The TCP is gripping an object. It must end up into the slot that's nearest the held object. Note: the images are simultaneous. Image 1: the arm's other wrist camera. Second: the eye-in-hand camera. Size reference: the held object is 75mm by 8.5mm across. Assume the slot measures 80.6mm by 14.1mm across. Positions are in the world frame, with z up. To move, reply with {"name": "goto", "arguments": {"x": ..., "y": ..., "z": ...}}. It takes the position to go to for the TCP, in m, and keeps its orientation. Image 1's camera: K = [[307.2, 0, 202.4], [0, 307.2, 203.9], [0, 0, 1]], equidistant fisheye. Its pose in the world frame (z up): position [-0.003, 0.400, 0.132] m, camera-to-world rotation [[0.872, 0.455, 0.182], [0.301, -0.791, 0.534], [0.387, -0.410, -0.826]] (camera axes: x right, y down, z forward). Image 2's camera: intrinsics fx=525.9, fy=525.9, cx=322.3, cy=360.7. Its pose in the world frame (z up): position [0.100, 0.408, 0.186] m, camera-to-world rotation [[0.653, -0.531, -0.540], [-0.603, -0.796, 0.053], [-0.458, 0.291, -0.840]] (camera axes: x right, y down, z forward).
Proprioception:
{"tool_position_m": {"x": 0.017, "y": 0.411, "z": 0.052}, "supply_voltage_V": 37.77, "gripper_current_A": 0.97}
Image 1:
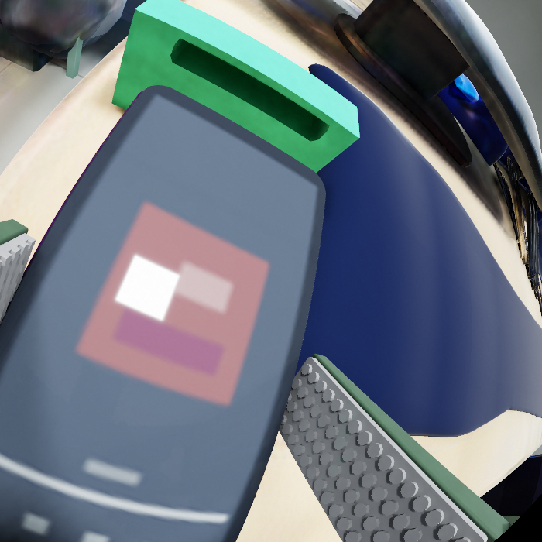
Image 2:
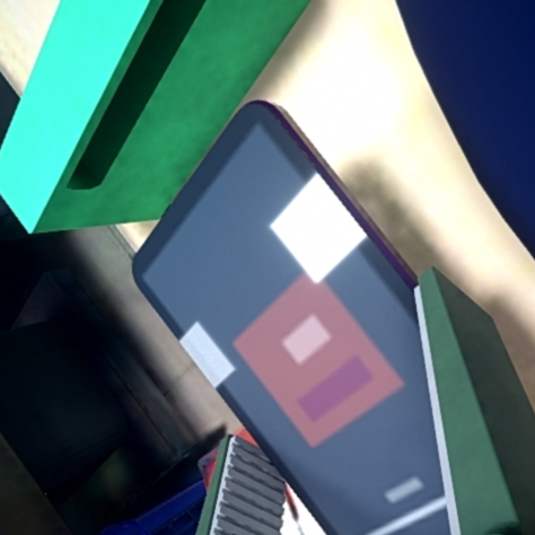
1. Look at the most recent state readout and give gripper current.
0.97 A
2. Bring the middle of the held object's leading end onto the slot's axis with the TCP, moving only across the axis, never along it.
{"name": "goto", "arguments": {"x": 0.017, "y": 0.411, "z": 0.046}}
